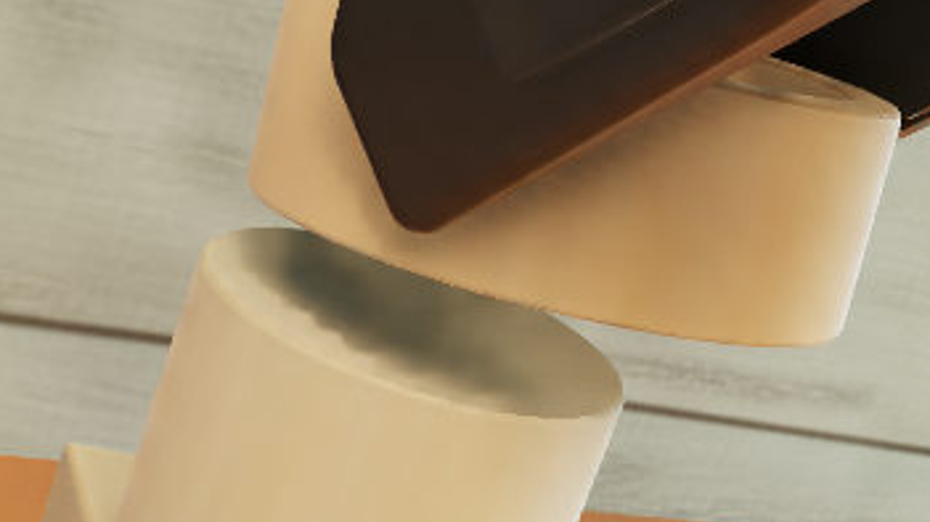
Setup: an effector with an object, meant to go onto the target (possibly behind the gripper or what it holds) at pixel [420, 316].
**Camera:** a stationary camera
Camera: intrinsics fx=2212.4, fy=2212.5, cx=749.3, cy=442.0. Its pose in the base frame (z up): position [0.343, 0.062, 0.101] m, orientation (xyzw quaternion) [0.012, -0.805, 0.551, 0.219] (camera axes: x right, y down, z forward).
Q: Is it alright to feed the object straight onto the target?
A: Not yet. Swing the object's top 6° right and 5° closer to the camera, pivoting on its lower end. Move the object 6.5 mm left and 3.9 mm closer to the camera. Then slide it straight on.

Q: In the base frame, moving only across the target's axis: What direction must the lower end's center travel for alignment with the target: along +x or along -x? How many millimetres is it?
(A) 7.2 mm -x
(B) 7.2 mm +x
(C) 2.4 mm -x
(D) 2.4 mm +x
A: B

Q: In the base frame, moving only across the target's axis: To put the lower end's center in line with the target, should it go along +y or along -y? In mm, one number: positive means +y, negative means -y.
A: 2.4

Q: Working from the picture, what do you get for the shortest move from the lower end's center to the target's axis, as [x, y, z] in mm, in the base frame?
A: [7.2, 2.4, 0.0]

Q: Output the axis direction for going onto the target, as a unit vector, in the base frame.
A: [0.00, 0.00, -1.00]

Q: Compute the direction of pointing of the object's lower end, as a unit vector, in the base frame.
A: [-0.09, 0.11, -0.99]

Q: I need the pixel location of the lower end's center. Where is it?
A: [549, 253]

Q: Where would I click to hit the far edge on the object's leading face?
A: [561, 209]

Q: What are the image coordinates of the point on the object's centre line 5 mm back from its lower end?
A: [567, 180]

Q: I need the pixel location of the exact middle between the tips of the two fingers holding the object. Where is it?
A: [538, 140]

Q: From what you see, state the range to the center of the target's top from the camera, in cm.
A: 14.6 cm

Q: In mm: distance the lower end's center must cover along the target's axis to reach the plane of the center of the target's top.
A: 6.0 mm

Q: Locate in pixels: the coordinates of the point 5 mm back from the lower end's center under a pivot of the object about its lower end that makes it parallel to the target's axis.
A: [575, 184]

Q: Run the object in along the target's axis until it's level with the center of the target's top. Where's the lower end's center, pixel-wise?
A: [519, 334]
